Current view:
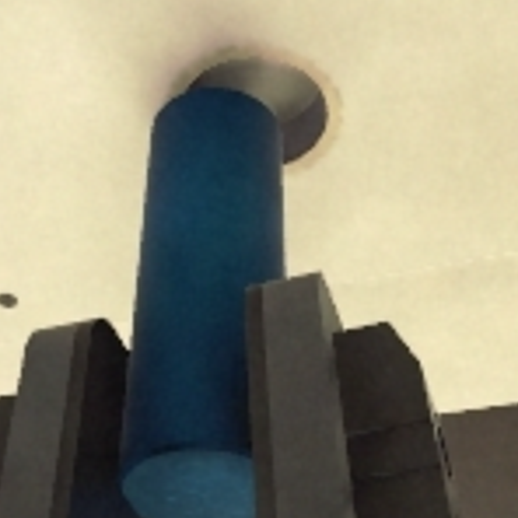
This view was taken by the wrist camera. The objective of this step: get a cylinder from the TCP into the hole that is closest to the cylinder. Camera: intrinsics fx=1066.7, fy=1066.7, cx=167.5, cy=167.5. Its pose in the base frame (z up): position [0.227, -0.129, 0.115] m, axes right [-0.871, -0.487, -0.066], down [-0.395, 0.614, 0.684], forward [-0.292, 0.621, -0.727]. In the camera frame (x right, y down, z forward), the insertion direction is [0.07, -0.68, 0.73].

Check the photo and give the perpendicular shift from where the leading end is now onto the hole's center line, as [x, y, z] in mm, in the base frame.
[-2.7, -4.2, 0.0]

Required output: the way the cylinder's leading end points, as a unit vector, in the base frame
[0.01, 0.01, -1.00]

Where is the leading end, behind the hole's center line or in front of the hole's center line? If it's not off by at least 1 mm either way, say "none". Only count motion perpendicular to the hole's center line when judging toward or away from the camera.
Behind

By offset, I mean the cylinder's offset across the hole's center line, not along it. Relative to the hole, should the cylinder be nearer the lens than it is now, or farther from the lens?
Nearer

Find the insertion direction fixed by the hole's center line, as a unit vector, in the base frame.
[0.00, 0.00, -1.00]

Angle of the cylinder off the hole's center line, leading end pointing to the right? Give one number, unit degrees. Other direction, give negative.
-0.8

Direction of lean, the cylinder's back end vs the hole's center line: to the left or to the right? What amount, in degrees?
0.8° right

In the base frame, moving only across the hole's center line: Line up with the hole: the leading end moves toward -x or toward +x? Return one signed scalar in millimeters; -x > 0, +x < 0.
+2.7
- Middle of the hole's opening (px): (252, 117)
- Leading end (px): (216, 133)
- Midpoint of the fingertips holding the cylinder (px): (203, 417)
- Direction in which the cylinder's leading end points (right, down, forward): [0.05, -0.68, 0.73]
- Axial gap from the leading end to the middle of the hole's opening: 0.6 mm
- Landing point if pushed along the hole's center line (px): (216, 130)
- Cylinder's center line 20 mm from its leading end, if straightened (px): (209, 254)
